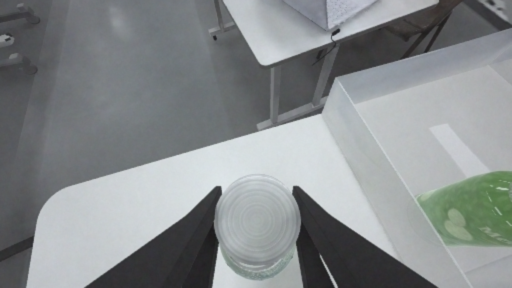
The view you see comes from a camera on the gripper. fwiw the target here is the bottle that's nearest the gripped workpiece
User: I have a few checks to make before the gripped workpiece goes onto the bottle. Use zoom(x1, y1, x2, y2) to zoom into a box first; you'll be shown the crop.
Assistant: zoom(180, 118, 350, 288)
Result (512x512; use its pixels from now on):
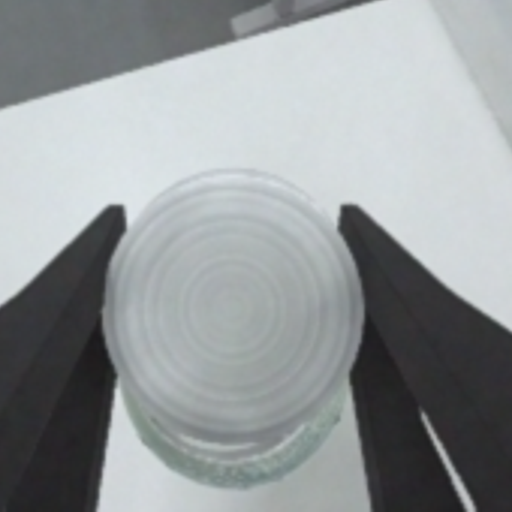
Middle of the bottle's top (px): (223, 342)
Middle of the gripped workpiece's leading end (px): (233, 288)
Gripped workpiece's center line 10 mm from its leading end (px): (232, 304)
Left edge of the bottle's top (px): (129, 342)
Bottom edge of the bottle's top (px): (222, 451)
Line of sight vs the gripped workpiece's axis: 14°
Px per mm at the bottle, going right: 5.4
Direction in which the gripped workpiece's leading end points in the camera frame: [0.03, 0.08, 1.00]
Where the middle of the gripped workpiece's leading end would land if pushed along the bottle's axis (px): (237, 298)

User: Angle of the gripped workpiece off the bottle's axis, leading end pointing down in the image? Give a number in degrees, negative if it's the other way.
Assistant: -22

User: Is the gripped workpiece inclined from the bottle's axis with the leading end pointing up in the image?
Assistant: Yes

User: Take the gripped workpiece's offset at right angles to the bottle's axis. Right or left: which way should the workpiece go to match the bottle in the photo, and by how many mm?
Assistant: Left, 2.7 mm

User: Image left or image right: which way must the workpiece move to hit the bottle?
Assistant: Image left

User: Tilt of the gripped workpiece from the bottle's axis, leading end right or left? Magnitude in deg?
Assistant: Left, 2°

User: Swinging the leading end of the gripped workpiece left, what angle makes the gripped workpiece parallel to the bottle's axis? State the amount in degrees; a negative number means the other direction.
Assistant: -2

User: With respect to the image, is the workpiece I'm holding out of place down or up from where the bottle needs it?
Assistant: up

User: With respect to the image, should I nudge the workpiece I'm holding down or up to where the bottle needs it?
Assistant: down
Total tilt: 22°
